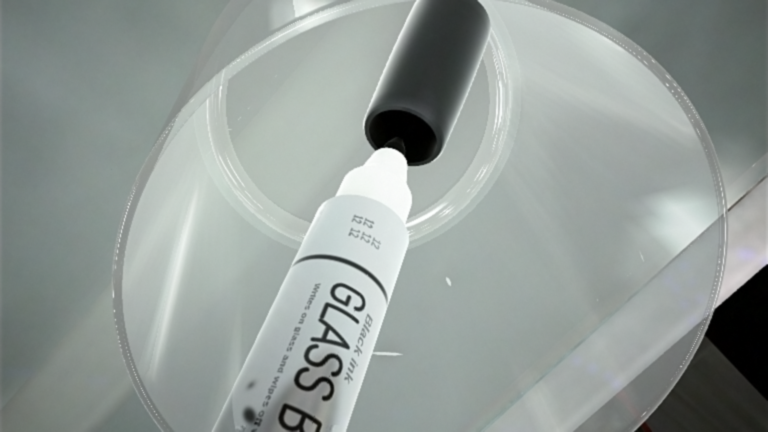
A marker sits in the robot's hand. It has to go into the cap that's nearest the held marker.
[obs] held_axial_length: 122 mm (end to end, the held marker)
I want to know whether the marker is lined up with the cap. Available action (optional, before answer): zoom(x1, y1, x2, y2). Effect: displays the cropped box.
zoom(250, 10, 490, 250)
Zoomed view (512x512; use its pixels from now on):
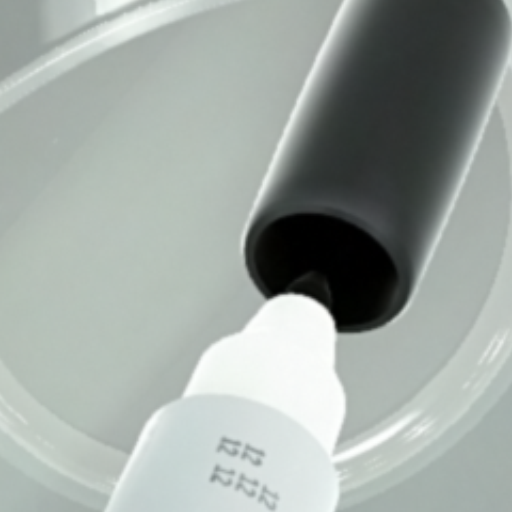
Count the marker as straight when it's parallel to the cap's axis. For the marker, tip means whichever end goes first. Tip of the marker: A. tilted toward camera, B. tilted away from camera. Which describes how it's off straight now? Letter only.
B
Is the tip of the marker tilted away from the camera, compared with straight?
Yes
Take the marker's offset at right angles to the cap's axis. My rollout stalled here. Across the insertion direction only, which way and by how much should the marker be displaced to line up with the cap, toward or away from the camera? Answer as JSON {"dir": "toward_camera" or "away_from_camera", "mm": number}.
{"dir": "away_from_camera", "mm": 2}
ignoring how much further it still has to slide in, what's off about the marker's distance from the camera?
it's too close
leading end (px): [317, 277]
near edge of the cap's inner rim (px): [347, 220]
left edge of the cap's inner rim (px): [255, 241]
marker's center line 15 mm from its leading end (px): [271, 391]
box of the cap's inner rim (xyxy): [254, 212, 399, 325]
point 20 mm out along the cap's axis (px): [255, 437]
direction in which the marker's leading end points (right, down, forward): [0.26, -0.68, 0.69]
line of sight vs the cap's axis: 47°
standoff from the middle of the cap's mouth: 3 mm
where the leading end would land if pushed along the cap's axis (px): [326, 256]
